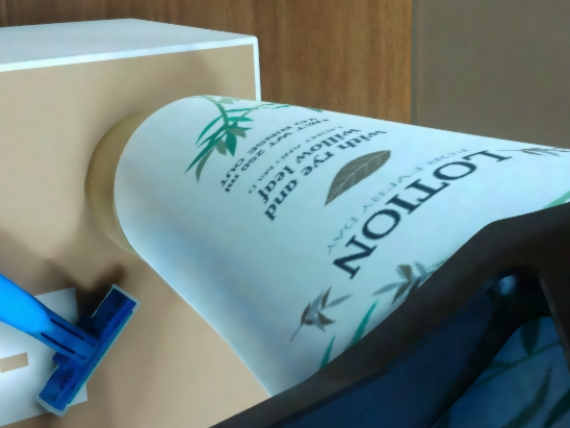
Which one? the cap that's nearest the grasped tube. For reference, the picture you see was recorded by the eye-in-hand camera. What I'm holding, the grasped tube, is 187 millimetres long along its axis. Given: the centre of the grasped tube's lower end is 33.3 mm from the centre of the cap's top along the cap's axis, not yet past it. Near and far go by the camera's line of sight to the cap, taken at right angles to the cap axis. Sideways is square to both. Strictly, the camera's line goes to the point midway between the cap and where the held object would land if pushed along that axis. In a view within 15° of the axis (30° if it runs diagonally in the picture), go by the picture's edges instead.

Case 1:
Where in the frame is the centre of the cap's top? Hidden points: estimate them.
(186, 194)
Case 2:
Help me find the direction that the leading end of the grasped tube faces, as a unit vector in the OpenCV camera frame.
[-0.40, -0.13, 0.91]
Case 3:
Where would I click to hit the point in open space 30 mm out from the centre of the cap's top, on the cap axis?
(235, 215)
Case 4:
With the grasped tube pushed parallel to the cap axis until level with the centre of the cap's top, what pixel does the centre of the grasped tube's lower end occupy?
(151, 166)
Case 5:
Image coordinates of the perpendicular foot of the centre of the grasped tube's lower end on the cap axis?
(241, 218)
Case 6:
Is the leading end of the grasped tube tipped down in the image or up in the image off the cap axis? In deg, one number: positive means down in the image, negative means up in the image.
0.5
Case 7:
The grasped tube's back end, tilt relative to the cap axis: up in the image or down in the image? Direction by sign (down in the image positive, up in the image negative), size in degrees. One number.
-0.5
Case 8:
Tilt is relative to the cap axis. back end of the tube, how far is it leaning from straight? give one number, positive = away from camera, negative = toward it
-9.4°
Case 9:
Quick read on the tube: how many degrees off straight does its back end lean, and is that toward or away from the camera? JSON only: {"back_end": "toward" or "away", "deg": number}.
{"back_end": "toward", "deg": 9.4}
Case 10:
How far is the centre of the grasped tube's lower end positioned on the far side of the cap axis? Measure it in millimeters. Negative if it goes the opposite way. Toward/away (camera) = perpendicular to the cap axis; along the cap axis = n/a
-14.4
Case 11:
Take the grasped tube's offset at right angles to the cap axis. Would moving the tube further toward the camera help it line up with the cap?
No
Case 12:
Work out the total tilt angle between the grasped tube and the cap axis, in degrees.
9.4
